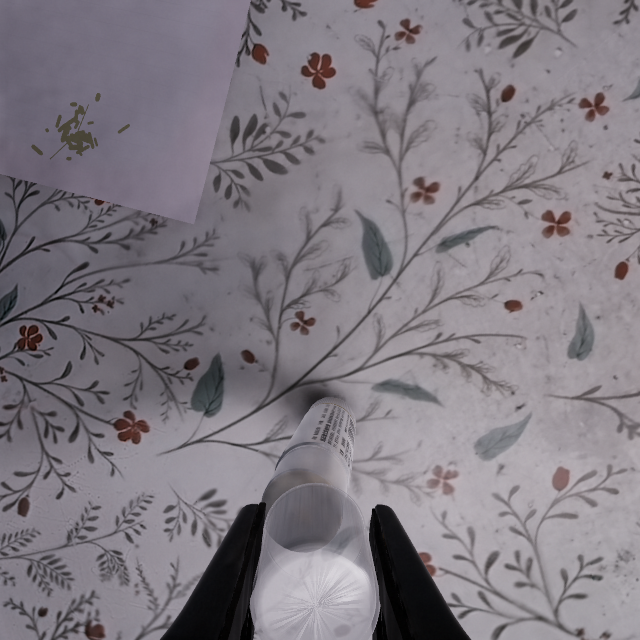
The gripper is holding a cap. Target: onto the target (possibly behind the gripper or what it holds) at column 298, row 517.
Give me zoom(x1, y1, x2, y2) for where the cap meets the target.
zoom(170, 420, 390, 640)
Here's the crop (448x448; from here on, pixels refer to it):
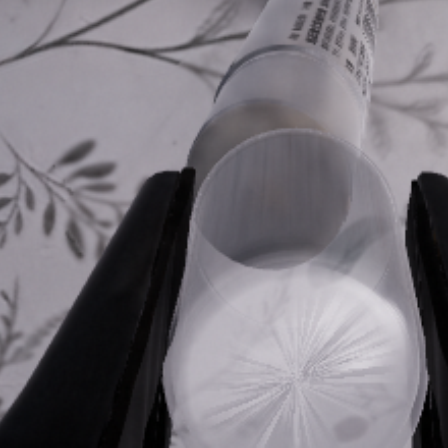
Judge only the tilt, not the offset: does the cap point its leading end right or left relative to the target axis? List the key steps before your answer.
Leading end at (295, 230)
20 mm back along its center line: (295, 342)
If it were straight, that would be at (268, 342)
The difference has a component of 26.6 px right
At about 10.14 px/mm, that's 26.6 / 10.14 = 2.6 mm
Its back end leans asin(2.6 / 20) = 7° that way, so its leading end points left
=> left
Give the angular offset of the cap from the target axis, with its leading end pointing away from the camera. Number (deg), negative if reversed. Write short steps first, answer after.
Leading end at (295, 230)
20 mm back along its center line: (295, 342)
If it were straight, that would be at (268, 342)
The difference has a component of 8.3 px toward the camera
At about 9.56 px/mm, that's 8.3 / 9.56 = 0.9 mm
Its back end leans asin(0.9 / 20) = 3° that way, so its leading end points away from the camera
=> 3
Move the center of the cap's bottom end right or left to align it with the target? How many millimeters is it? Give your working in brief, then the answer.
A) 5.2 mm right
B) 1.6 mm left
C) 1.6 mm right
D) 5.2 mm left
Leading end at (295, 230), target at (262, 197)
Gap along the axis ≈ 6.7 mm
Pushed straight on, it lands at (302, 202)
Its miss has a component of 39.4 px right
Scale that way ≈ 7.58 px/mm
Offset = 39.4 / 7.58 = 5.2 mm
=> D
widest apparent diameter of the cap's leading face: 209 px
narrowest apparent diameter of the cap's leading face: 204 px
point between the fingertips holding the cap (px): (297, 219)
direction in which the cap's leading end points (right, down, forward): [-0.02, -0.03, 1.00]
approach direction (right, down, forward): [0.12, -0.03, 0.99]
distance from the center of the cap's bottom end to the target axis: 5.3 mm
